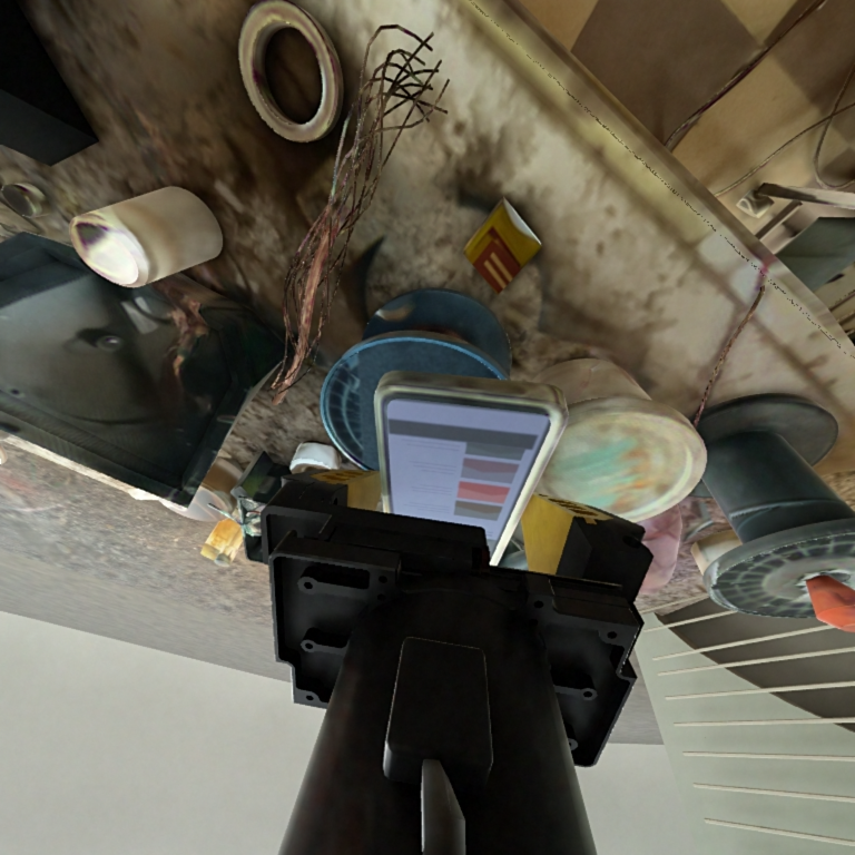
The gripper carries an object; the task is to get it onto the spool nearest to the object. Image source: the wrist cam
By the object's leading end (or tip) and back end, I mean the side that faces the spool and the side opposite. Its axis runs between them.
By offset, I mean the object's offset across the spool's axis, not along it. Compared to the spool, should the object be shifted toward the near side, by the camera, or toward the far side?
Toward the near side, 10.0 mm.

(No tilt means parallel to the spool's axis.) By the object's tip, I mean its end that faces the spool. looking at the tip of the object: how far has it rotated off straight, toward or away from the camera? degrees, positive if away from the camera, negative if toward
-4°

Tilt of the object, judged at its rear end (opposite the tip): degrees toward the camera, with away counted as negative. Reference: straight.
-4°

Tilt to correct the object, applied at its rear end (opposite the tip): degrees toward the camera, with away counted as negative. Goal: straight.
4°

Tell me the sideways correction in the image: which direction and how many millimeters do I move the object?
Left, 26.0 mm

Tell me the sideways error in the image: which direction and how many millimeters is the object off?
Right, 26.0 mm

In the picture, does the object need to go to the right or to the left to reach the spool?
It needs to go to the left.
